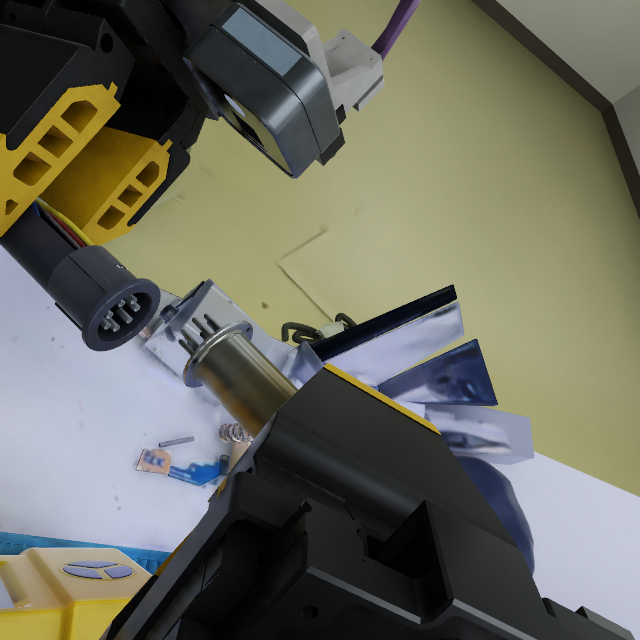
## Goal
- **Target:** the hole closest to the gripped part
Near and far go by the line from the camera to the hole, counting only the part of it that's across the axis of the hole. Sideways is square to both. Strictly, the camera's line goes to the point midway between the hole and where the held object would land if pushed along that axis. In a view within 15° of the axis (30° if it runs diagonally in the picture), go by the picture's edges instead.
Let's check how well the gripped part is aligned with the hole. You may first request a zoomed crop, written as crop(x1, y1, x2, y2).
crop(50, 170, 320, 440)
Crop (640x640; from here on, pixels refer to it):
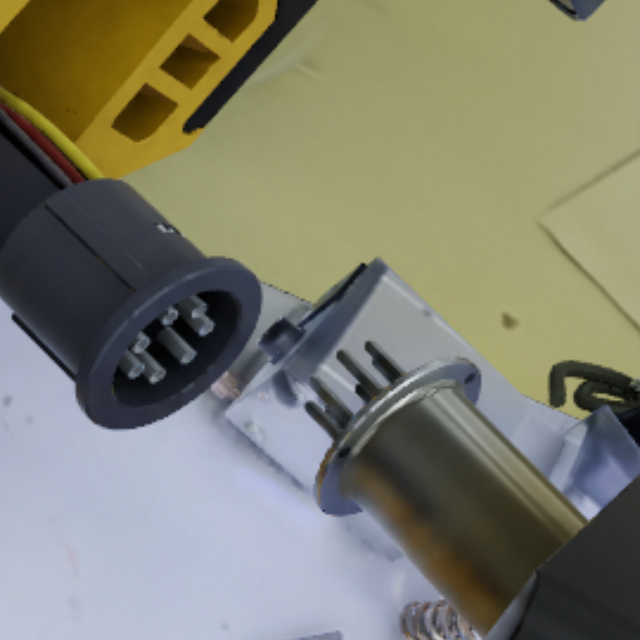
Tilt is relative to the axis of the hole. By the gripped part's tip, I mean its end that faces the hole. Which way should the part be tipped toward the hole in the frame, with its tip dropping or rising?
dropping
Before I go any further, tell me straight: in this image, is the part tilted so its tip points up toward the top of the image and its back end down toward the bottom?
Yes
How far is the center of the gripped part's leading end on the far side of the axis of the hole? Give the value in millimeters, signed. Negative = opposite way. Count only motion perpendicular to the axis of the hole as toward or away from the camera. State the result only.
+3.2
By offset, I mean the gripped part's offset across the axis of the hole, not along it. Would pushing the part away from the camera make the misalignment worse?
Yes
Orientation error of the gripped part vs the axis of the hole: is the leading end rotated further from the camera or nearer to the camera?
further
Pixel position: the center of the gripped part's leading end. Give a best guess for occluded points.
x=340, y=375
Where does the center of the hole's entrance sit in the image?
x=178, y=350
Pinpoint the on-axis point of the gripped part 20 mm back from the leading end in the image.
x=431, y=470
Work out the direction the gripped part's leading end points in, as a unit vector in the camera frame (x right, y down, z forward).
[-0.69, -0.65, 0.31]
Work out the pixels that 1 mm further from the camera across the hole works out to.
3.5
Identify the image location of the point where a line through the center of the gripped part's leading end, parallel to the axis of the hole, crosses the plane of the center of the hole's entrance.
x=254, y=293
